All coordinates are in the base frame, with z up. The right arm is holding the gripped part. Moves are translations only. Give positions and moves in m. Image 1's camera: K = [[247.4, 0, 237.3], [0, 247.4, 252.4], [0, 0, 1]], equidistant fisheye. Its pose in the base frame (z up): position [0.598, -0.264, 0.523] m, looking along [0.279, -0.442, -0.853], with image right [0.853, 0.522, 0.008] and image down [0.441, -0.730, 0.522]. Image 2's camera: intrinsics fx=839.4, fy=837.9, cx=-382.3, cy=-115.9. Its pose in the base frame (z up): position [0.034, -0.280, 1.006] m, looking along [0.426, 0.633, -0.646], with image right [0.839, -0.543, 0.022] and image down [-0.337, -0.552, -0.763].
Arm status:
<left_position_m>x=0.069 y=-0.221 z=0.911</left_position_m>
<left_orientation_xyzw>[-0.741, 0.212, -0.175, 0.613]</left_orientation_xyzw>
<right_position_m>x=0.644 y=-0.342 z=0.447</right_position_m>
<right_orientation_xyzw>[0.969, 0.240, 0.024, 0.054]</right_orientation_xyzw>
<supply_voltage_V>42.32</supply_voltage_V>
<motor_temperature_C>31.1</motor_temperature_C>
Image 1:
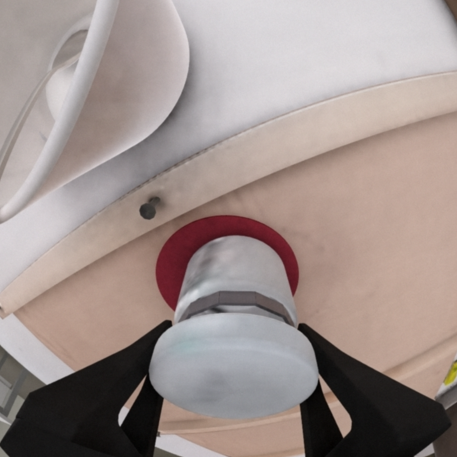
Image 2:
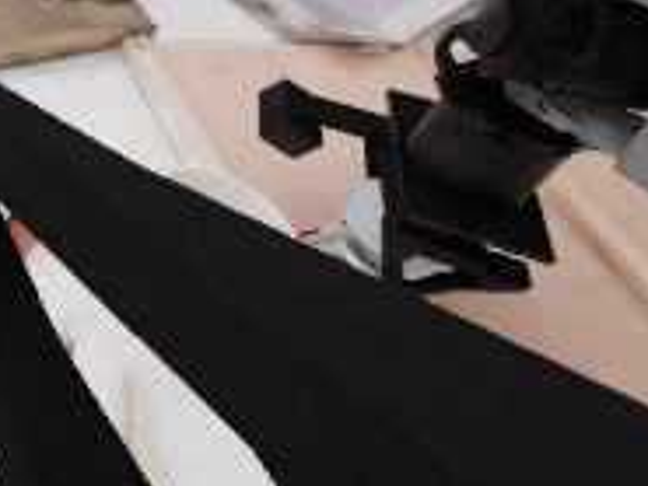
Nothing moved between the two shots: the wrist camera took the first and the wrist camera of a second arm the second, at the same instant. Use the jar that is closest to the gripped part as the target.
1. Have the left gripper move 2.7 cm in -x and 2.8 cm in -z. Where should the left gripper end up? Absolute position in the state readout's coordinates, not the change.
x=0.042 y=-0.221 z=0.883
